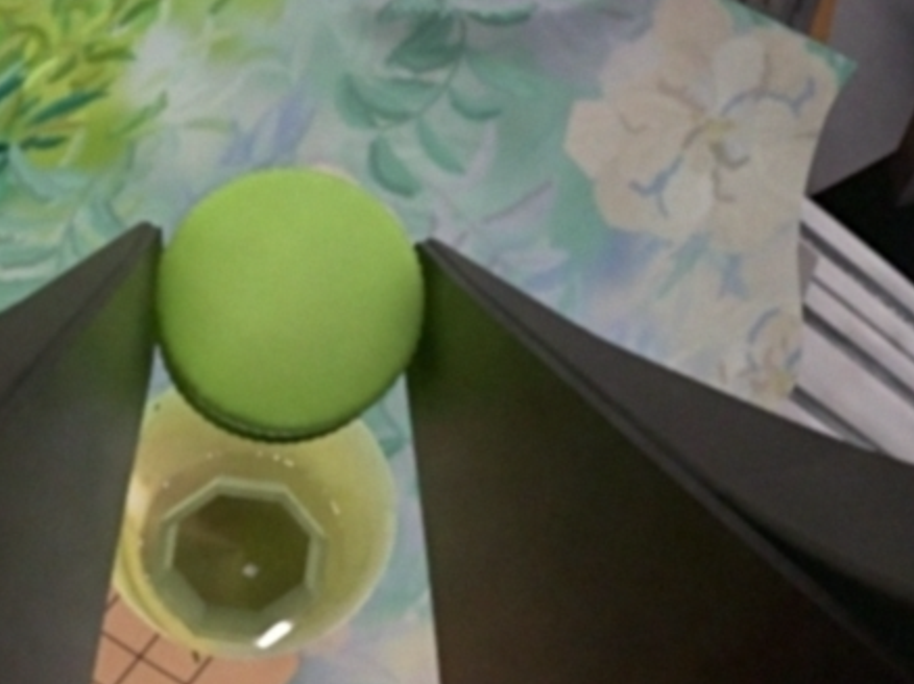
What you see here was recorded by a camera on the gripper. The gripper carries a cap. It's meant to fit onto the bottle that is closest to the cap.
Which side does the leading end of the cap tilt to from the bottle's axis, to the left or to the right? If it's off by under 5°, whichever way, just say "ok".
ok
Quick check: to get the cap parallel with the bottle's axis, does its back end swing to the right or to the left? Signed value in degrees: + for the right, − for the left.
-1
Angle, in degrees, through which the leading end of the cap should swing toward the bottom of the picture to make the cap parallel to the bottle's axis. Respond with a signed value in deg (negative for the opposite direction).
-1
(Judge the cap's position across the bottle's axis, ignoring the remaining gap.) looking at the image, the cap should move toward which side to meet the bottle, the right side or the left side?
the left side
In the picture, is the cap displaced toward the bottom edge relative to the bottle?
No
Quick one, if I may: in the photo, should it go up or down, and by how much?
Down, 37 mm
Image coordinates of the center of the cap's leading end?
(281, 319)
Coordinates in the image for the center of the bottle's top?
(240, 567)
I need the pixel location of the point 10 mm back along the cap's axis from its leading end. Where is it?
(286, 309)
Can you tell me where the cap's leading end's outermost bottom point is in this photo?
(281, 445)
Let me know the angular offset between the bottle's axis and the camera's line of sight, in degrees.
12°
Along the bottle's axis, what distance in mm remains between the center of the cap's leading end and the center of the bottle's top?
Hard to tell when looking along the axis: probably 12 to 25 mm. A side view would help.
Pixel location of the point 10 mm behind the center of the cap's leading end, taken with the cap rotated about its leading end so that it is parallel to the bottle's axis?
(284, 310)
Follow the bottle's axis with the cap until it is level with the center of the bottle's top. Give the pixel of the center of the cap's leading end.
(277, 331)
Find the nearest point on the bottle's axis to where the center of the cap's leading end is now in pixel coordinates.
(238, 593)
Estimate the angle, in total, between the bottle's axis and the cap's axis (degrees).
2°
